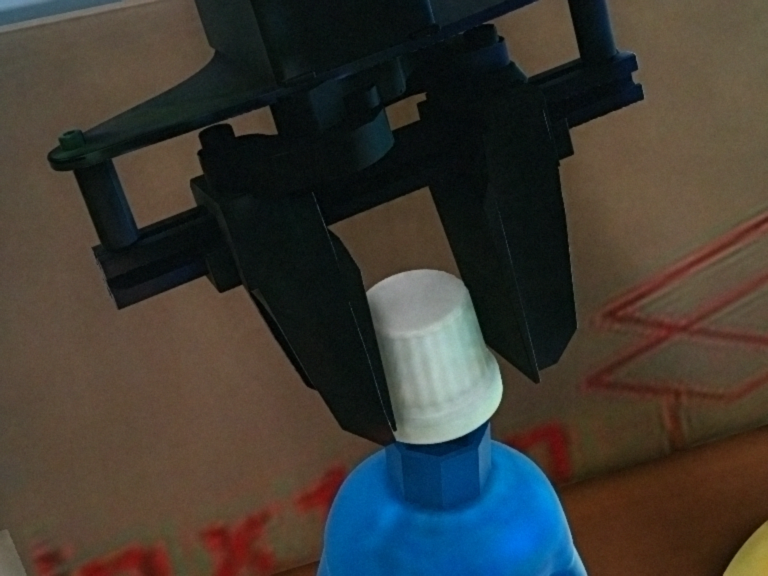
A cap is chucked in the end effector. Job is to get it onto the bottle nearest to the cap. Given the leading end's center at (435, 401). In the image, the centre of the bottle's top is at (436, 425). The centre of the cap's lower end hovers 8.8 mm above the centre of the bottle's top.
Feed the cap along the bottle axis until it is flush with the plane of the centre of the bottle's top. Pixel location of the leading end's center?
(437, 435)
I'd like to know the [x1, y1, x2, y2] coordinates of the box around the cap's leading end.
[368, 358, 503, 447]
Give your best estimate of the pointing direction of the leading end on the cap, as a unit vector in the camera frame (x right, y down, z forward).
[0.20, 0.81, 0.55]
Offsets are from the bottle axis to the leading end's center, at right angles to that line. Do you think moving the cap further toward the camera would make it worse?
Yes
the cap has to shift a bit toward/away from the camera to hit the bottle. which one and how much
away, 2.9 mm
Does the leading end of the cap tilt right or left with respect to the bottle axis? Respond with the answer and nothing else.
Right
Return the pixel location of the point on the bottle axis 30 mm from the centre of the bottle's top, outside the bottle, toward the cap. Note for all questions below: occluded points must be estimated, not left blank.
(429, 302)
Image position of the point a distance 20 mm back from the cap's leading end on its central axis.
(415, 316)
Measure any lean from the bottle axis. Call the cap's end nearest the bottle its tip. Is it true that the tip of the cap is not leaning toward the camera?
No
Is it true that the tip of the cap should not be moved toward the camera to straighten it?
Yes
